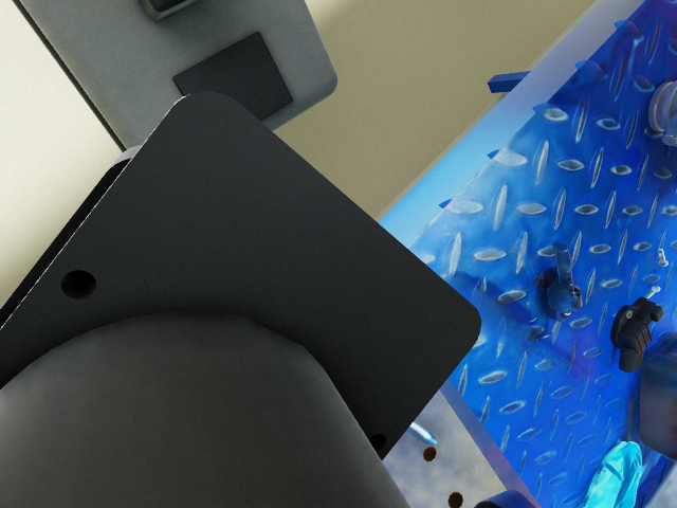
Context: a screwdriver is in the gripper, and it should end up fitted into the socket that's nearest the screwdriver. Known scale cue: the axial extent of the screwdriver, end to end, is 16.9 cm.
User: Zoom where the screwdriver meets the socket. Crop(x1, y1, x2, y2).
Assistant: crop(370, 380, 480, 490)
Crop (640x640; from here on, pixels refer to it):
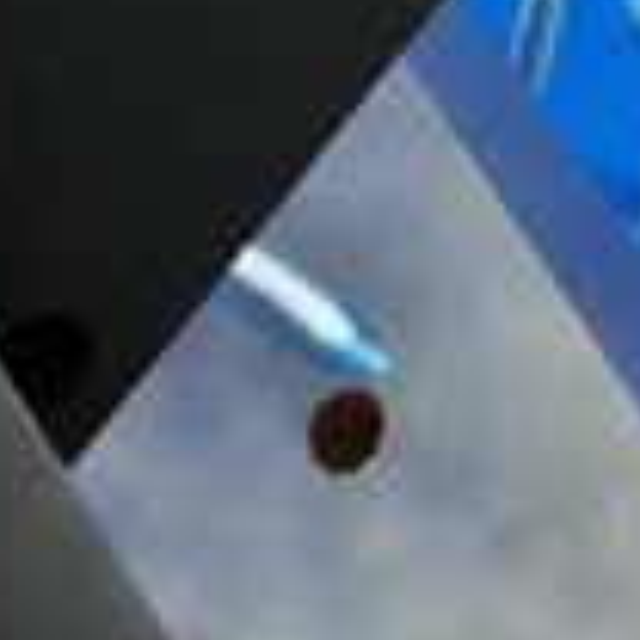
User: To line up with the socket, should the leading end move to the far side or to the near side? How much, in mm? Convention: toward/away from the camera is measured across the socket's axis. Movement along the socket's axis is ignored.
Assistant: 4 mm to the far side
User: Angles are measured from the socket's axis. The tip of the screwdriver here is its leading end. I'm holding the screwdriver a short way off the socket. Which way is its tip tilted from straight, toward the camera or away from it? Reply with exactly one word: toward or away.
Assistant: toward
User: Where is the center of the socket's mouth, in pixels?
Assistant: [346, 430]
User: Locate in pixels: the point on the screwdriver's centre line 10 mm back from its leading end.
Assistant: [298, 314]
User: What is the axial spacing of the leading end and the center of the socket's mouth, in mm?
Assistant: 5
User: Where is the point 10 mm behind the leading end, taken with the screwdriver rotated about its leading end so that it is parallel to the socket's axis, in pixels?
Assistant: [313, 325]
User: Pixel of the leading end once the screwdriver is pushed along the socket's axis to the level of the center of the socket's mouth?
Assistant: [412, 385]
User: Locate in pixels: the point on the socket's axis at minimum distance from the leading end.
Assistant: [313, 412]
